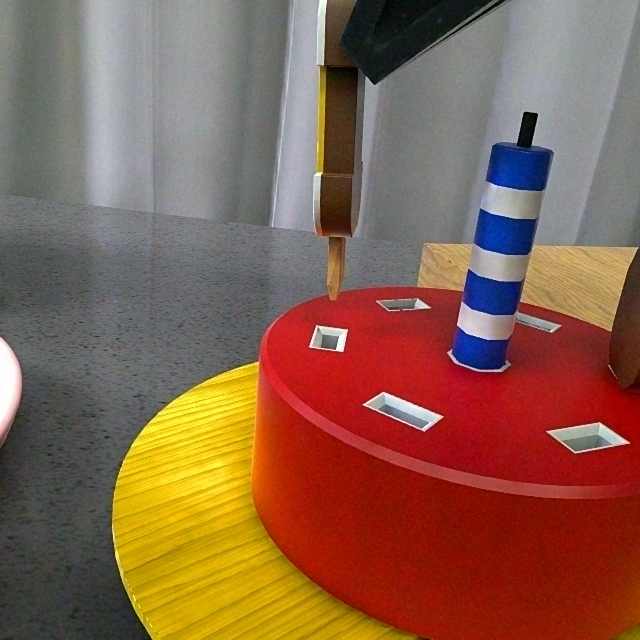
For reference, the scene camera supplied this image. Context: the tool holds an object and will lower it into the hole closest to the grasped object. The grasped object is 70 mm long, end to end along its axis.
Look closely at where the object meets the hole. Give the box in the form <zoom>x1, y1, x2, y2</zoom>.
<zoom>220, 130, 510, 420</zoom>
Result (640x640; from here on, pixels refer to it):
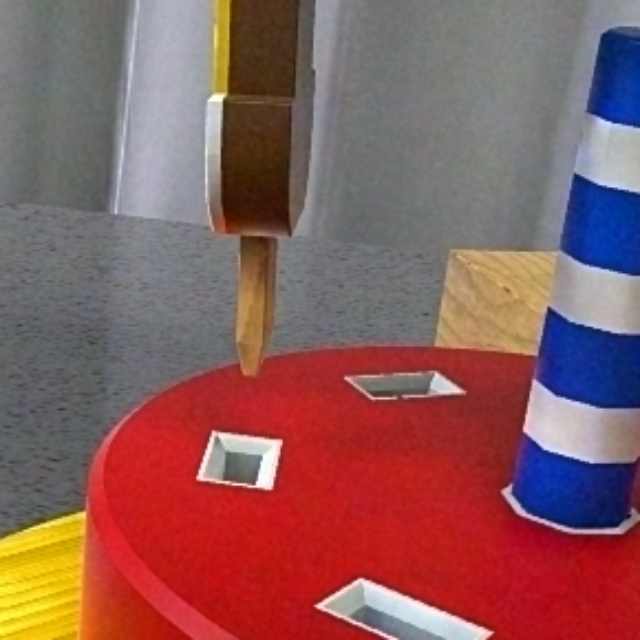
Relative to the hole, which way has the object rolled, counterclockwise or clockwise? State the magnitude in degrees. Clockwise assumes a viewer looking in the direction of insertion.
2° clockwise
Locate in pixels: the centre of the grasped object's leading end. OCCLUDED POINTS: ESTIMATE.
(254, 367)
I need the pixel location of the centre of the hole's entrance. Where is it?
(241, 459)
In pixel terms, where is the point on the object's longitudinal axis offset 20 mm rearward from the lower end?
(261, 182)
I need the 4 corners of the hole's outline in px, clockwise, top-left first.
(220, 435), (272, 442), (262, 484), (208, 477)
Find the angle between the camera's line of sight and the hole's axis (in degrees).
67
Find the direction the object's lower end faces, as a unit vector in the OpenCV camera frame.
[-0.03, 0.94, 0.35]
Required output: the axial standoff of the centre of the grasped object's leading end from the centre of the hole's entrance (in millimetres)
10.8
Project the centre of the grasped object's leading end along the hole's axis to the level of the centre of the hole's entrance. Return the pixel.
(243, 458)
